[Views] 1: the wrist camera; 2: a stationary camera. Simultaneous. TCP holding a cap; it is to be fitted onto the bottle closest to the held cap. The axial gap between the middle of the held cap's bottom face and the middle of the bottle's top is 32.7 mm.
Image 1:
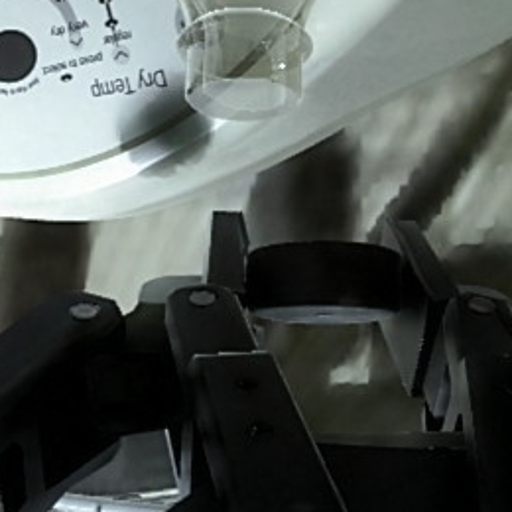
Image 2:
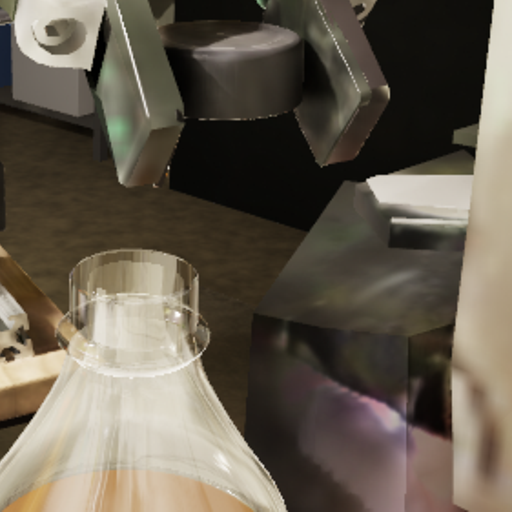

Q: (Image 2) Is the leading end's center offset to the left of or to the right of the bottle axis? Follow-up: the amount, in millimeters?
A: Right, 14.9 mm
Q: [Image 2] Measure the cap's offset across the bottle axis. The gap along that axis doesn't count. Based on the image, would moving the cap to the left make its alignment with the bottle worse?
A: No
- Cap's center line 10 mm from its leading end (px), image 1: (323, 307)
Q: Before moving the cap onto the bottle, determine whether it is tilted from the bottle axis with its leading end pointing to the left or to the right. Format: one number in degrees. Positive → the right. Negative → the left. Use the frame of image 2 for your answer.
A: 1
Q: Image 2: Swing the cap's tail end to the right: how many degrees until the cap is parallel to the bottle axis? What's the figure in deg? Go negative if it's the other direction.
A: 1
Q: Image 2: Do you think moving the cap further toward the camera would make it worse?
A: No
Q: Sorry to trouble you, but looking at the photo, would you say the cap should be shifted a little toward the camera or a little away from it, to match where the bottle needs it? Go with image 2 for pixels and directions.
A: toward
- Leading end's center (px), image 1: (324, 256)
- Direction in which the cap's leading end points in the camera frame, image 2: [0.00, 0.95, 0.32]
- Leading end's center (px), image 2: (219, 97)
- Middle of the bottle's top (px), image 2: (134, 272)
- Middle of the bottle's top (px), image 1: (243, 101)
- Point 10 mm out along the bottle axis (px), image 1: (242, 146)
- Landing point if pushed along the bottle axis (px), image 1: (321, 102)
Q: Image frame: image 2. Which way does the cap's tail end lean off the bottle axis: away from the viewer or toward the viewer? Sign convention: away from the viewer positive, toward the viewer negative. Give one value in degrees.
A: -1
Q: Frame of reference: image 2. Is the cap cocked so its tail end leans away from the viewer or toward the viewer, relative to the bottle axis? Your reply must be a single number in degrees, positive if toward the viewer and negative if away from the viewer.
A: 1
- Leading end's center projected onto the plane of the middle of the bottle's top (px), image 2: (212, 261)
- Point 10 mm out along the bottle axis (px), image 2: (135, 223)
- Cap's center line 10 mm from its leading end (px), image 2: (220, 44)
